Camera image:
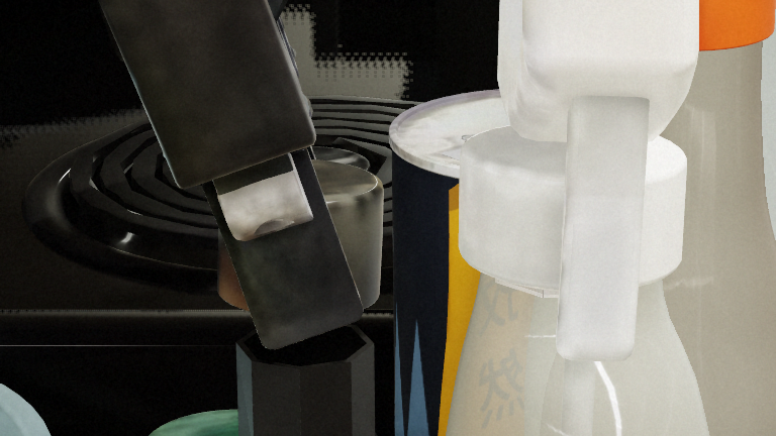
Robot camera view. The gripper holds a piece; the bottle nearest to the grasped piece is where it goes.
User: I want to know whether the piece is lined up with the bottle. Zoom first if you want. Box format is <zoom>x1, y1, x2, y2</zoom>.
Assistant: <zoom>170, 156, 450, 436</zoom>
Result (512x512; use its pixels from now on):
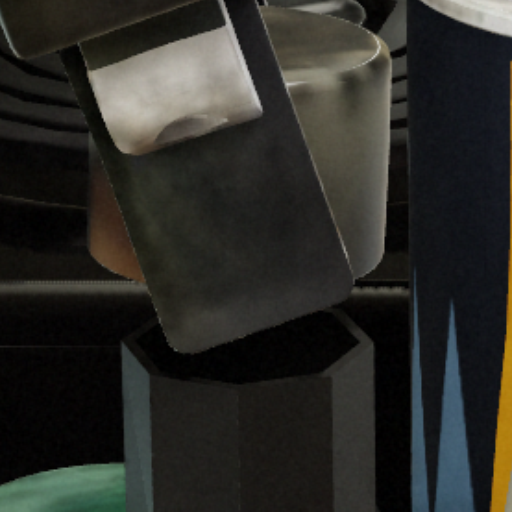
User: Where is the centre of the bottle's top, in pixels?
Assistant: (245, 341)
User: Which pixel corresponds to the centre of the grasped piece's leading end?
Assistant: (235, 250)
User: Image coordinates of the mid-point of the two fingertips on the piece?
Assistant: (251, 261)
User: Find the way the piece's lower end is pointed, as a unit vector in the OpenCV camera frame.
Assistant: [-0.06, 0.95, 0.30]
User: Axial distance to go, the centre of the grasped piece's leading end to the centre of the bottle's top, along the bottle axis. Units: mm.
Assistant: 8 mm
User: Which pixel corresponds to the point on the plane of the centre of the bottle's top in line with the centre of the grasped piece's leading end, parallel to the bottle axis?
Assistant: (236, 315)
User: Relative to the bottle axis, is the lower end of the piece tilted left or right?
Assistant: left
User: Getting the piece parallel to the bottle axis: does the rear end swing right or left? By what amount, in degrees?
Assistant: left, 4 degrees
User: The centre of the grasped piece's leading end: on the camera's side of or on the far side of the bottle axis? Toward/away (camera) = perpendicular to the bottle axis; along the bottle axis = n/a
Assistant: far side
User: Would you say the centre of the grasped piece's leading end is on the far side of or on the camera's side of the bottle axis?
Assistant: far side
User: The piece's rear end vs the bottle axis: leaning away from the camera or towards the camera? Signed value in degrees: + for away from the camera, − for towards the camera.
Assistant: 1
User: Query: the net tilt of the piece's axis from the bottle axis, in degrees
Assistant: 4 degrees
